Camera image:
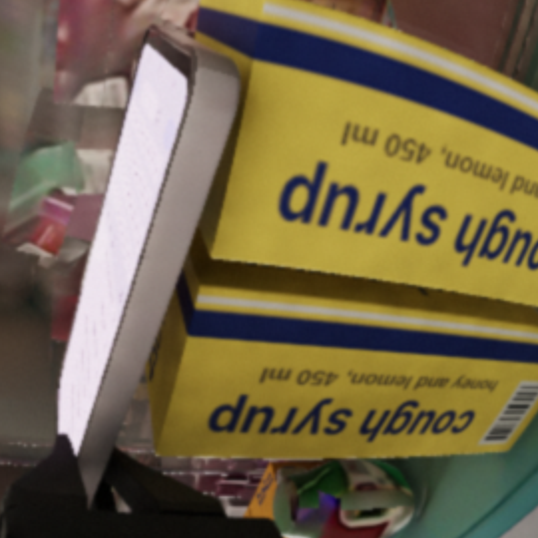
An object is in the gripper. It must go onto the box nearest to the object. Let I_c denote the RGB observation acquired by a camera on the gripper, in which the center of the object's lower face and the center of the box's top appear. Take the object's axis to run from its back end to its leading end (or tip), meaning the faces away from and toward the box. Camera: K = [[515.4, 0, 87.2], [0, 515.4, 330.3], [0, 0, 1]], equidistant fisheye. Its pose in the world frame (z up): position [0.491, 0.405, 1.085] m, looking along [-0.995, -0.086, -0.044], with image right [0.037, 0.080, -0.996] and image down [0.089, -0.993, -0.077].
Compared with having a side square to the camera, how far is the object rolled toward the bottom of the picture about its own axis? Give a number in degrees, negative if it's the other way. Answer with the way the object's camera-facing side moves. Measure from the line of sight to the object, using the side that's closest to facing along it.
34

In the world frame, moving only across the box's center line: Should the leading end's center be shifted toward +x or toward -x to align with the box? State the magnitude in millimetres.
Can't tell exactly from this view: somewhere between 18.0 mm -x and 2.0 mm -x. A closer look or another angle would help.

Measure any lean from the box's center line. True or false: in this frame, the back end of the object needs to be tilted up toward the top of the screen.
False

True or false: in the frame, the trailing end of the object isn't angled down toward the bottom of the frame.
True

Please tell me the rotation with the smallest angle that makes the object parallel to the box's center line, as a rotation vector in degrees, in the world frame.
[4, -6, 0]

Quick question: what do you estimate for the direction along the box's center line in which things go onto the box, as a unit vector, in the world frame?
[0.00, 0.00, -1.00]

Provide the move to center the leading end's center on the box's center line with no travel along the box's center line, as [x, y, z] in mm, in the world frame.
[-8.4, -5.2, 0.0]

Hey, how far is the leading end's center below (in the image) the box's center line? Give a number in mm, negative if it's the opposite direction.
-5.0

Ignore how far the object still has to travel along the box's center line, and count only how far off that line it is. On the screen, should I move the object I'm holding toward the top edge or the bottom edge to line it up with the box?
bottom

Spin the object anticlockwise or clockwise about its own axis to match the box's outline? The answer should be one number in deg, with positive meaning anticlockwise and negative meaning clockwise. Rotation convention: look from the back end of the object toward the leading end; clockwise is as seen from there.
2

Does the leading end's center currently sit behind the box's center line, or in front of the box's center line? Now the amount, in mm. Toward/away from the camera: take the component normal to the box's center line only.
Hard to tell from this view: probably between 14.0 mm in front and 2.0 mm behind. I'd look again from closer, or from another side.

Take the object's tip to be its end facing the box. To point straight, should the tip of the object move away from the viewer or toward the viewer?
toward

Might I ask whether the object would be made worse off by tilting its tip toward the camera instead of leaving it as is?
No

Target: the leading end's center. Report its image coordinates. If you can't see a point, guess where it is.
(130, 297)

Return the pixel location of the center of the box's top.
(162, 315)

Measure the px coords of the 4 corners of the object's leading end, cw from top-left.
(179, 30), (254, 71), (83, 530), (79, 390)

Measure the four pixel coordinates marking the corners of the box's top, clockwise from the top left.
(166, 186), (200, 284), (154, 458), (140, 333)

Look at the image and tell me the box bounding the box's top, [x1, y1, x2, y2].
[140, 186, 200, 458]

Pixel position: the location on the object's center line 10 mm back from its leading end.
(100, 293)

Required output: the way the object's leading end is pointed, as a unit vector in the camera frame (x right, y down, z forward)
[0.98, 0.14, 0.15]

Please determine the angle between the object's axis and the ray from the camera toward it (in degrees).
77°

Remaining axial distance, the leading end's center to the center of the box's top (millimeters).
12.6 mm

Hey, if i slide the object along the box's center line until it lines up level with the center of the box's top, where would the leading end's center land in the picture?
(168, 301)
